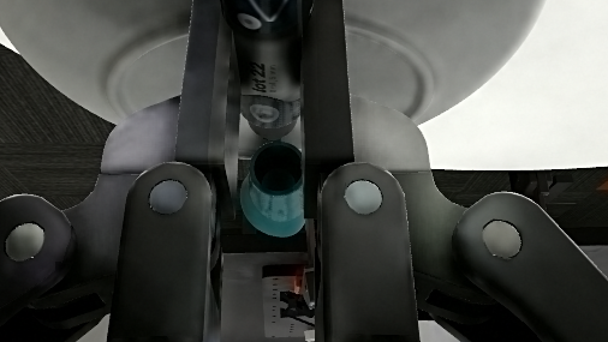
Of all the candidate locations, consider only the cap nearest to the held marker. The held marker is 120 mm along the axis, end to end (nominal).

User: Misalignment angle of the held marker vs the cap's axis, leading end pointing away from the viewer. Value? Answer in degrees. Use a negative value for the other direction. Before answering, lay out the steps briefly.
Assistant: If it were straight, the held marker would be seen about 23° from end-on
It's seen about 23° from end-on
Its tail end leans 23 - 23 = 0°
=> 0

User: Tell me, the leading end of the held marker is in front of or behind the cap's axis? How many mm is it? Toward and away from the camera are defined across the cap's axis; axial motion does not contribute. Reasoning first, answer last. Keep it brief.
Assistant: Leading end at (276, 137), cap at (278, 167)
Gap along the axis ≈ 17.1 mm
Pushed straight in, it lands at (276, 161)
Its miss has a component of 6.6 px away from the viewer
Scale that way ≈ 3.36 px/mm
Offset = 6.6 / 3.36 = 2.0 mm
=> 2.0 mm behind
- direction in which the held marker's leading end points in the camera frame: [-0.01, 0.48, 0.88]
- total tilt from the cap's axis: 1°
